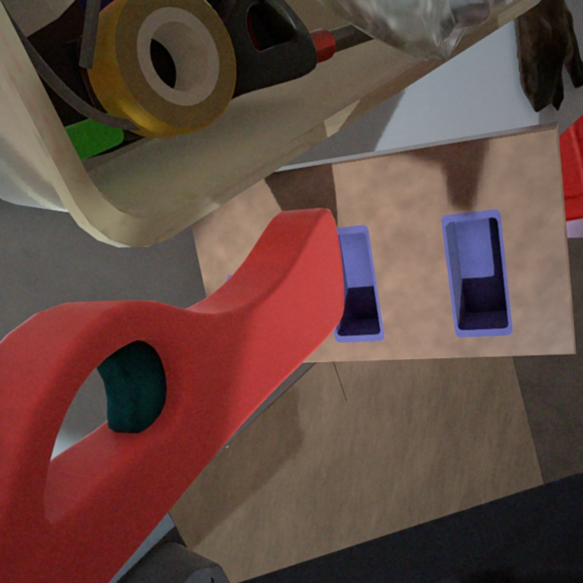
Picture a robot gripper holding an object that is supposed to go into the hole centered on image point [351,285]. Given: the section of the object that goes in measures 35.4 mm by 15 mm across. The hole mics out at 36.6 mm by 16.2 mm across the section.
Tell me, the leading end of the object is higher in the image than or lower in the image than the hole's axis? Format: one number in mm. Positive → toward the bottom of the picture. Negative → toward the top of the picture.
-14.8
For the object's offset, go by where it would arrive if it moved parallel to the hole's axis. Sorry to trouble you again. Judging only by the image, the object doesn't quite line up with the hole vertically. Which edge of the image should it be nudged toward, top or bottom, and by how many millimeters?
Bottom, 14.8 mm
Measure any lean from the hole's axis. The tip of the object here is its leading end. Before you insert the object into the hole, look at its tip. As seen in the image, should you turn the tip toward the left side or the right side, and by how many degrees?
The right side, 2 degrees
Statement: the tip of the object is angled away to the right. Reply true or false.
false
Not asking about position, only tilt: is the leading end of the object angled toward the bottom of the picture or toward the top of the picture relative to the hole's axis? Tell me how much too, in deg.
0°
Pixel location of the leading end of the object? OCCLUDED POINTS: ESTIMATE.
(319, 260)
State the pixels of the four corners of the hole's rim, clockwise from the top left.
(321, 236), (365, 231), (381, 334), (337, 336)
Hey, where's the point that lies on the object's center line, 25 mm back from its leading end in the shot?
(292, 282)
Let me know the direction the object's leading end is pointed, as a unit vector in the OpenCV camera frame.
[0.34, -0.28, 0.90]
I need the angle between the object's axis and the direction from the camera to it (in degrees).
23°
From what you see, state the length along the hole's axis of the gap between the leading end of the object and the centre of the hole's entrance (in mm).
25.8 mm
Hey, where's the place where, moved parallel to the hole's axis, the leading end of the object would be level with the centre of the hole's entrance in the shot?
(344, 243)
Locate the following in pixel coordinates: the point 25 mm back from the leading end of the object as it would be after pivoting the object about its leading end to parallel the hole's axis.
(289, 281)
